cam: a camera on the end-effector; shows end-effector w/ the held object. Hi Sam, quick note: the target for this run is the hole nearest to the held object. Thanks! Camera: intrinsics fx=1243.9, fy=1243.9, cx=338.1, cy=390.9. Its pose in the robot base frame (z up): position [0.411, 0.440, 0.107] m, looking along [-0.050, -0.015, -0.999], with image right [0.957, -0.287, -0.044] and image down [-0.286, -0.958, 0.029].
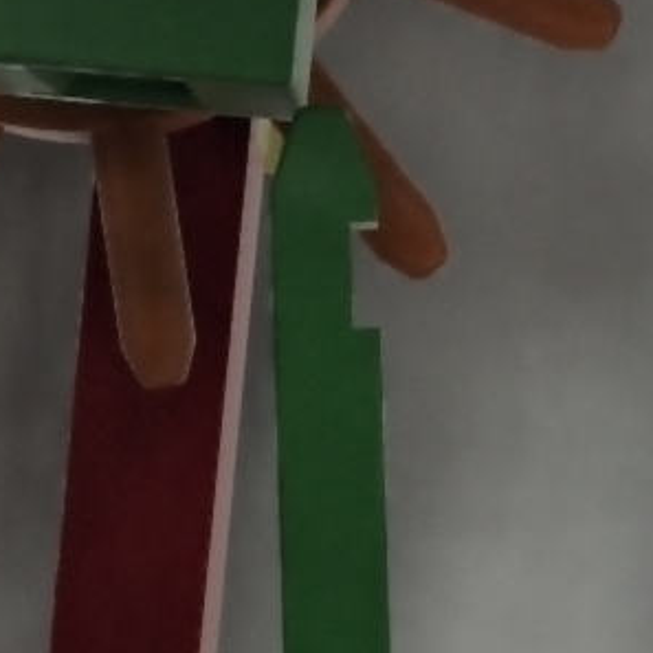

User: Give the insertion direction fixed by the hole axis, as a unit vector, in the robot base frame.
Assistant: [0.38, 0.93, 0.02]

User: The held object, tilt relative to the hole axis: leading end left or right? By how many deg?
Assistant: Left, 7°

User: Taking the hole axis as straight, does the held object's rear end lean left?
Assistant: No

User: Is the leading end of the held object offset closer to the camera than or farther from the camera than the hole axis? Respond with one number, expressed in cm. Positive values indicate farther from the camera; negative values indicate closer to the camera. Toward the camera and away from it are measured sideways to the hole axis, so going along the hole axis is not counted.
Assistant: -0.3

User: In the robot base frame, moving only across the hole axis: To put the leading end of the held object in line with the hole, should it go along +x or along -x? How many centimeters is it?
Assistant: -x, 0.9 cm

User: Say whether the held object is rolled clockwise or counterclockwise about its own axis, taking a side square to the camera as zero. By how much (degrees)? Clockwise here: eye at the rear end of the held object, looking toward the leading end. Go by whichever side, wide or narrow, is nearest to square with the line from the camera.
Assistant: Counterclockwise, 2°

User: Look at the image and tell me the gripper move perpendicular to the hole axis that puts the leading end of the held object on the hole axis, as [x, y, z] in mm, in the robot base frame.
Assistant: [-9.1, 3.7, -1.2]

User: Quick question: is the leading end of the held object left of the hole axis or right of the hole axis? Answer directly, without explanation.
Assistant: Right

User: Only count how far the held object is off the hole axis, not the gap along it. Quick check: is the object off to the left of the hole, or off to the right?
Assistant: It's off to the right.

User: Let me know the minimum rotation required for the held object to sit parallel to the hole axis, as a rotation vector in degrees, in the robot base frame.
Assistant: [0, 0, -7]

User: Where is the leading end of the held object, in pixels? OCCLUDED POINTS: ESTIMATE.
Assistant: x=320, y=106

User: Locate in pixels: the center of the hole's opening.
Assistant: x=119, y=87

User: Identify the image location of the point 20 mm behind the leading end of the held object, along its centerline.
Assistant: x=334, y=531

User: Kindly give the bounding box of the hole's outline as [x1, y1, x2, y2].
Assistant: [40, 70, 191, 103]

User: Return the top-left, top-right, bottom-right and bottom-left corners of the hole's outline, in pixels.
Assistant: x=40, y=70, x=174, y=82, x=191, y=103, x=69, y=92

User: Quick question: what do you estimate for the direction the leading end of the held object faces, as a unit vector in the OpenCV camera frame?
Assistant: [-0.03, -1.00, -0.04]

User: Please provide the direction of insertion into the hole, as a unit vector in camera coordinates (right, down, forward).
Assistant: [0.10, -0.99, -0.05]

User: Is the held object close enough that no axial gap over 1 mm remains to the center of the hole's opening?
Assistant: Yes

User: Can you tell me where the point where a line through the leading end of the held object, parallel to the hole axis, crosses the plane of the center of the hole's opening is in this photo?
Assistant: x=321, y=100

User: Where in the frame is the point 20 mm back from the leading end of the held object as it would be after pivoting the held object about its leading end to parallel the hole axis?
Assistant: x=281, y=529
